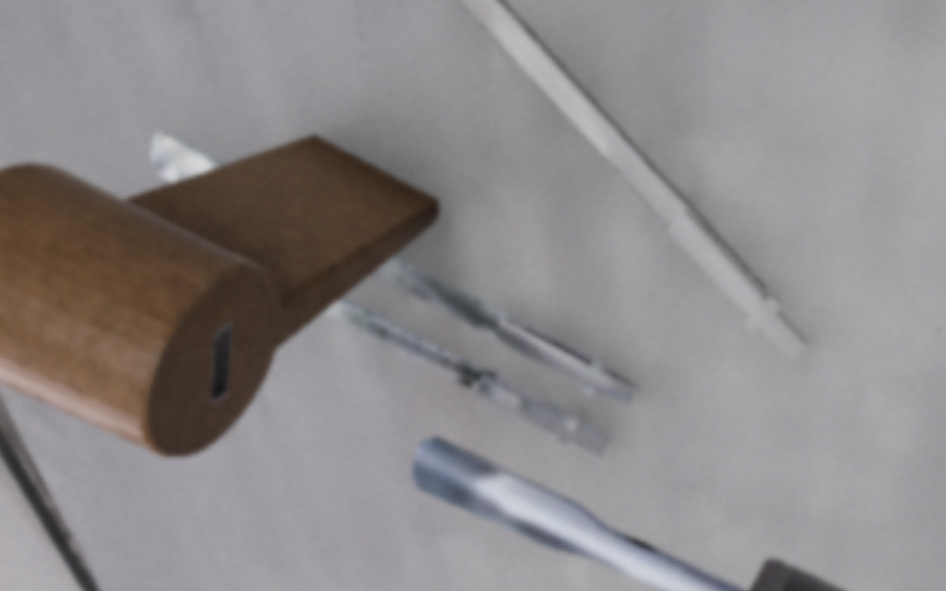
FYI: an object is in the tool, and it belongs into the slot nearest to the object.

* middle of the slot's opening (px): [221, 364]
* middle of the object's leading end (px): [415, 458]
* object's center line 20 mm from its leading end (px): [573, 531]
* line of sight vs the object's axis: 78°
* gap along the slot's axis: 0.025 m
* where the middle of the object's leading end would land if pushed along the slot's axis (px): [198, 356]
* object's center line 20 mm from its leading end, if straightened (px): [572, 532]
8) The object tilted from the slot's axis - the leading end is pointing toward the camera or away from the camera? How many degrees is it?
0°
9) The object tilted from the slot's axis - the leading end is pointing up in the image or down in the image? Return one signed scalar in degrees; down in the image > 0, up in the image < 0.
0
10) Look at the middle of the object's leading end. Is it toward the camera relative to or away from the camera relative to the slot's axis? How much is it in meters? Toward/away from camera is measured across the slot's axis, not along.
toward, 0.005 m
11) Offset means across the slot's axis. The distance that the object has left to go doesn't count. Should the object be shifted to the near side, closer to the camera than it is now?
No
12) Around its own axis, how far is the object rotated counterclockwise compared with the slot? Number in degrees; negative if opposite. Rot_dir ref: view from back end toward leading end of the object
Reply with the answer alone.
-3
